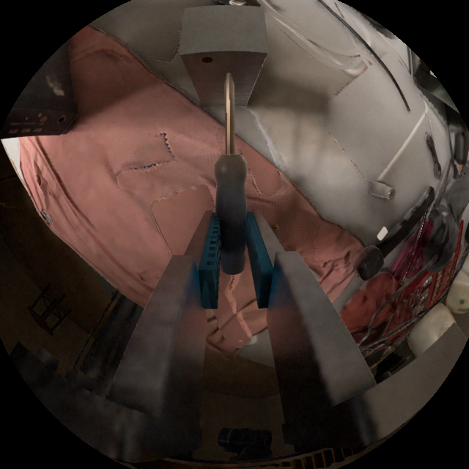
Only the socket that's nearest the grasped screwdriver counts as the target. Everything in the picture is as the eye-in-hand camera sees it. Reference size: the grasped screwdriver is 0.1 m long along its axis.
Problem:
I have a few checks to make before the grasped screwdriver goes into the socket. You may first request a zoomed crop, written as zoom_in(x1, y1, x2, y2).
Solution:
zoom_in(170, 20, 270, 120)
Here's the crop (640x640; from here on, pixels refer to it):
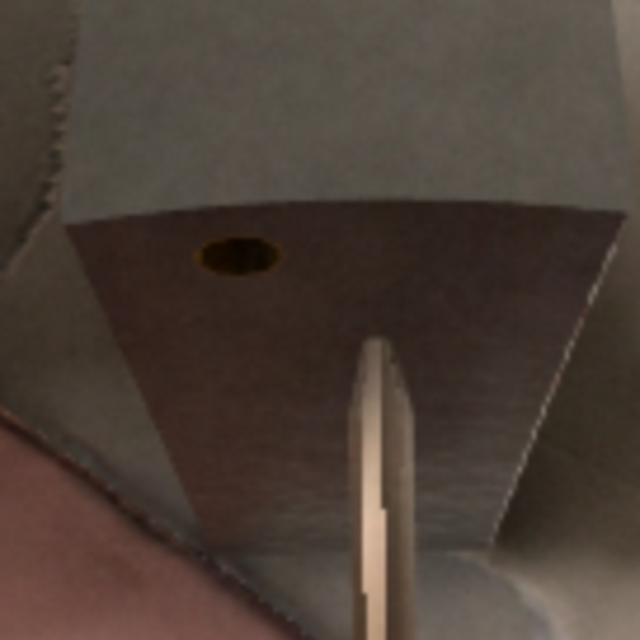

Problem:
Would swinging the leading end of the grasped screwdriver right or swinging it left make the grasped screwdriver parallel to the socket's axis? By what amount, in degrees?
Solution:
Right, 1°

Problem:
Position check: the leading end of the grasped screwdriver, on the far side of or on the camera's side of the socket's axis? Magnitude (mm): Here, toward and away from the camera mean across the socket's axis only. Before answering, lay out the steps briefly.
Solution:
Leading end at (378, 336), socket at (239, 256)
Gap along the axis ≈ 2.2 mm
Pushed straight in, it lands at (378, 310)
Its miss has a component of 56.7 px away from the camera
Scale that way ≈ 7.53 px/mm
Offset = 56.7 / 7.53 = 7.5 mm
Answer: Far side, 7.5 mm

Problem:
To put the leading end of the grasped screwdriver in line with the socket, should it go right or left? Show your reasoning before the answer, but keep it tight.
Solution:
Leading end at (378, 336), socket at (239, 256)
Gap along the axis ≈ 2.2 mm
Pushed straight in, it lands at (378, 310)
Its miss has a component of 139.2 px right
Scale that way ≈ 16.94 px/mm
Offset = 139.2 / 16.94 = 8.2 mm
Answer: Left

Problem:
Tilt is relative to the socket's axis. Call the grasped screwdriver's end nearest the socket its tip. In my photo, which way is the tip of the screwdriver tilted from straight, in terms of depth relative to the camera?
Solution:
Toward the camera

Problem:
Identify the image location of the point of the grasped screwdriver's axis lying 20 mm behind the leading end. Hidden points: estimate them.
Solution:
(384, 616)

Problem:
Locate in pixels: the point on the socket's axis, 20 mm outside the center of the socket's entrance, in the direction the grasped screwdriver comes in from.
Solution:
(236, 543)

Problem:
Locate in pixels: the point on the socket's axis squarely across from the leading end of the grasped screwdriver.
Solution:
(238, 284)

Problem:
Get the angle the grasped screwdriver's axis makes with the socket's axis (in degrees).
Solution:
9°
